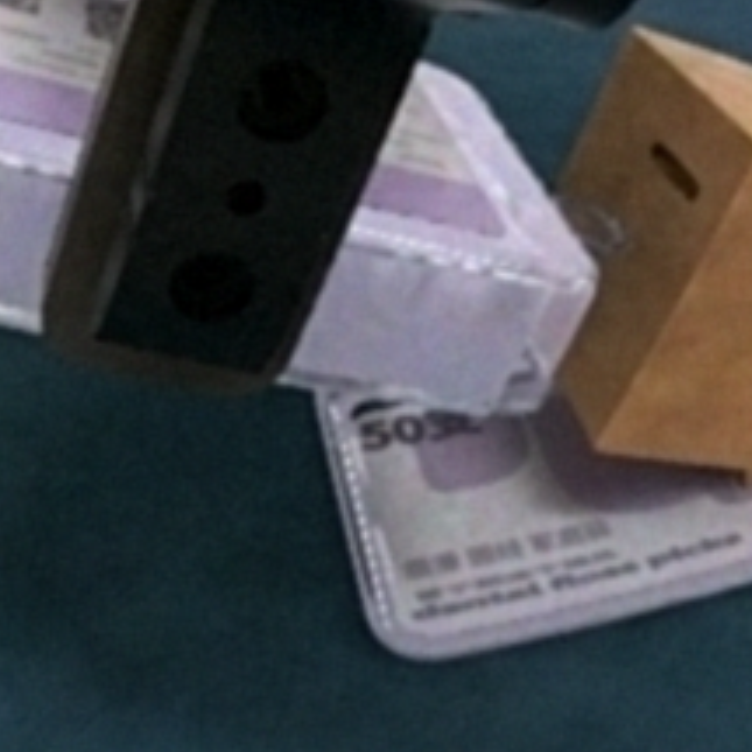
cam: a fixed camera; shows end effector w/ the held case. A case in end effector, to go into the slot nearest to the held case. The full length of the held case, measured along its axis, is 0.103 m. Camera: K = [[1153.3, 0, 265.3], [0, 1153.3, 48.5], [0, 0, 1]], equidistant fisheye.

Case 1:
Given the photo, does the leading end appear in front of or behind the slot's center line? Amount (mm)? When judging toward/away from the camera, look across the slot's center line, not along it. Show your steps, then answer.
Leading end at [627, 234], slot at [674, 170]
Gap along the axis ≈ 1.8 mm
Pushed straight in, it lands at [638, 237]
Its miss has a component of 17.3 px away from the viewer
Scale that way ≈ 4.34 px/mm
Offset = 17.3 / 4.34 = 4.0 mm
Answer: behind, 4.0 mm

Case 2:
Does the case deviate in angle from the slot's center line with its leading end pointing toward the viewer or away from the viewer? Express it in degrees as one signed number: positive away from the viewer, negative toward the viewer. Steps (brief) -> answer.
If it were straight, the case would be seen about 57° from end-on
It's seen about 57° from end-on
Its rear end leans 57 - 57 = 0°
Answer: 0

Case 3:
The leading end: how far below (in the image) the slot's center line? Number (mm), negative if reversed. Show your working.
Leading end at [627, 234], slot at [674, 170]
Gap along the axis ≈ 1.8 mm
Pushed straight in, it lands at [638, 237]
Its miss has a component of 73.5 px toward the bottom of the picture
Scale that way ≈ 7.89 px/mm
Offset = 73.5 / 7.89 = 9.3 mm
Answer: 9.3
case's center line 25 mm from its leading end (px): [455, 195]
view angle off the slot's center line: 55 deg
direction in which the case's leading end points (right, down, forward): [0.94, 0.25, 0.22]
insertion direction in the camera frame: [0.94, 0.26, 0.23]
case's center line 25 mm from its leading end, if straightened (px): [456, 192]
